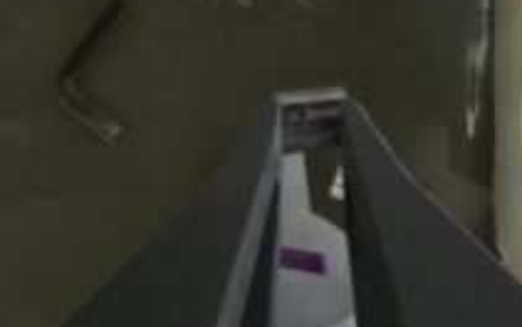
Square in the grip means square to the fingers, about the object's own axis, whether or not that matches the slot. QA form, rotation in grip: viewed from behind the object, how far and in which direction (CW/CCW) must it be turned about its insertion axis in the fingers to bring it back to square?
11° CW
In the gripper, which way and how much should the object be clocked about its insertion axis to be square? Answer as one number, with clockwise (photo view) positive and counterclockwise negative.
11°
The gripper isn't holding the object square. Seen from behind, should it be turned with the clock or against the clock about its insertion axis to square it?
It should be turned with the clock.
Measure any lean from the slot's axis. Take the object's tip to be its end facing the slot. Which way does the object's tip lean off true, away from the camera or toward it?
Away
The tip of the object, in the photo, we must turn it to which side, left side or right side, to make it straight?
left
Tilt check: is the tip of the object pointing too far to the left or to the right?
right
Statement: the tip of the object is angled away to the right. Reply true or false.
true
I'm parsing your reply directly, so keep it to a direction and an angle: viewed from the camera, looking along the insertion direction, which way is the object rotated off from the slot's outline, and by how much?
counterclockwise 10°
